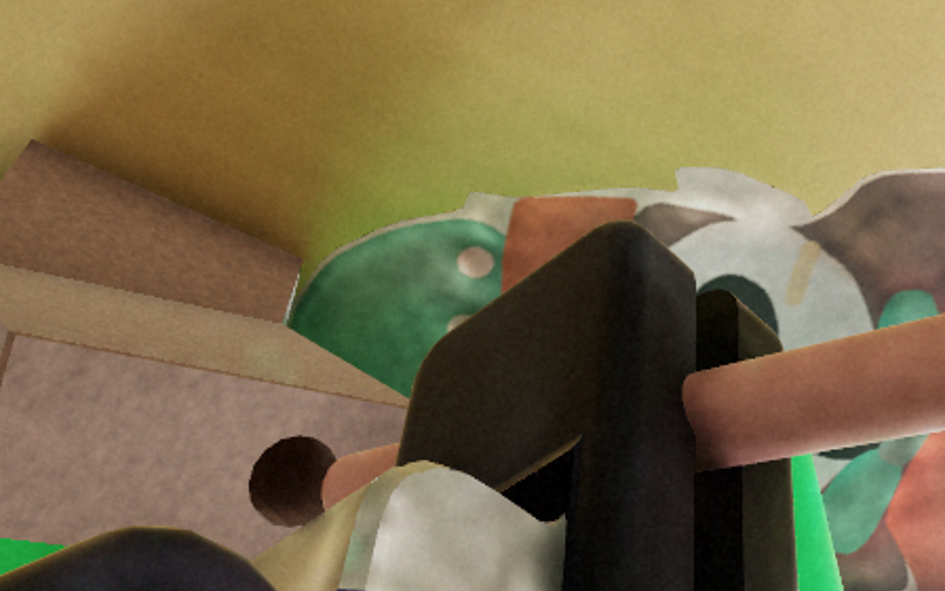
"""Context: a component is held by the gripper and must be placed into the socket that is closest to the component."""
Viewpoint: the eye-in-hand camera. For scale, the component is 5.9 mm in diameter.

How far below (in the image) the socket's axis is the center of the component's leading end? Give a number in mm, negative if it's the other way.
-1.8
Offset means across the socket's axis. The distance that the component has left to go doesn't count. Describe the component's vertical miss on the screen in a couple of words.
Too far up
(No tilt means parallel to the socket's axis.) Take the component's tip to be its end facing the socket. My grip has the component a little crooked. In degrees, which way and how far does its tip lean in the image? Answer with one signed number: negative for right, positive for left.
15.2°
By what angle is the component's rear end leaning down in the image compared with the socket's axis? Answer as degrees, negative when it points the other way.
-19.2
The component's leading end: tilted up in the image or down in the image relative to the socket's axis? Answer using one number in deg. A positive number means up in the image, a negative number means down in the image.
-19.2
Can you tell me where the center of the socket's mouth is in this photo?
[294, 481]
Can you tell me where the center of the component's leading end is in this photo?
[344, 494]
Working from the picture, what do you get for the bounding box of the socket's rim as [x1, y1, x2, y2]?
[248, 435, 339, 527]
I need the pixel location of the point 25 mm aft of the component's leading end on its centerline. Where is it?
[547, 452]
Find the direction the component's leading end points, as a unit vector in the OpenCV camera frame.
[-0.69, 0.26, 0.67]
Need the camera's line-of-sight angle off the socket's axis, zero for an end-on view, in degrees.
24.1
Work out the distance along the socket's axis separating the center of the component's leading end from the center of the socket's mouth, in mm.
10.9
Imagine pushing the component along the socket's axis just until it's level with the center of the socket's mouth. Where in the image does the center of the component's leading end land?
[301, 459]
